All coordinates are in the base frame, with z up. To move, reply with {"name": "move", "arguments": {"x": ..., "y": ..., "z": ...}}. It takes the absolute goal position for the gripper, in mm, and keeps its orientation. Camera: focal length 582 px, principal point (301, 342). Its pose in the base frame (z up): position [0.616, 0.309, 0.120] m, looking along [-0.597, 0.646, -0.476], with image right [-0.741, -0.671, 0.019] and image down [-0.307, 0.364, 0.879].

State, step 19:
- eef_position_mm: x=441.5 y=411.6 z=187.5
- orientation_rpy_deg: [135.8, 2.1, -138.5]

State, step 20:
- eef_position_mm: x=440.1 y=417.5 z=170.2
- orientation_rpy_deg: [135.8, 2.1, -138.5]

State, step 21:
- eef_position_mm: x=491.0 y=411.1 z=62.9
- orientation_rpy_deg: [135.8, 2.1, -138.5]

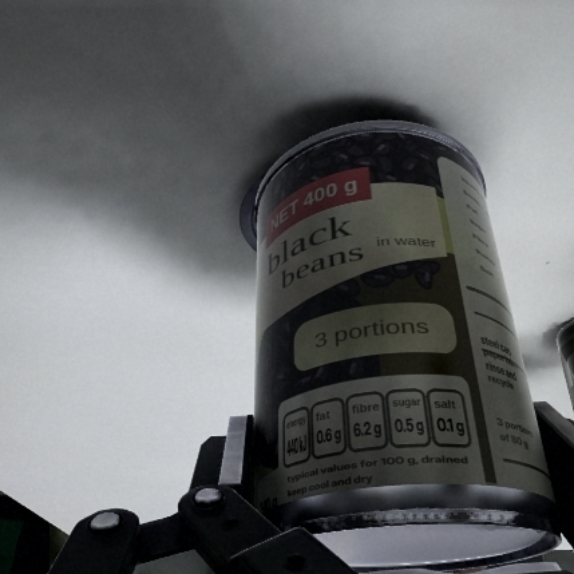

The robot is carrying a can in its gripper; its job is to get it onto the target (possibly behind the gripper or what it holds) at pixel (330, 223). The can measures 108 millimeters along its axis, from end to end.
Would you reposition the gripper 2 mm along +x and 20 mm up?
{"name": "move", "arguments": {"x": 493.0, "y": 411.1, "z": 82.9}}

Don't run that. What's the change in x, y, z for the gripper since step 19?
x=49.5 y=-0.5 z=-124.6

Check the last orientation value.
[135.8, 2.1, -138.5]
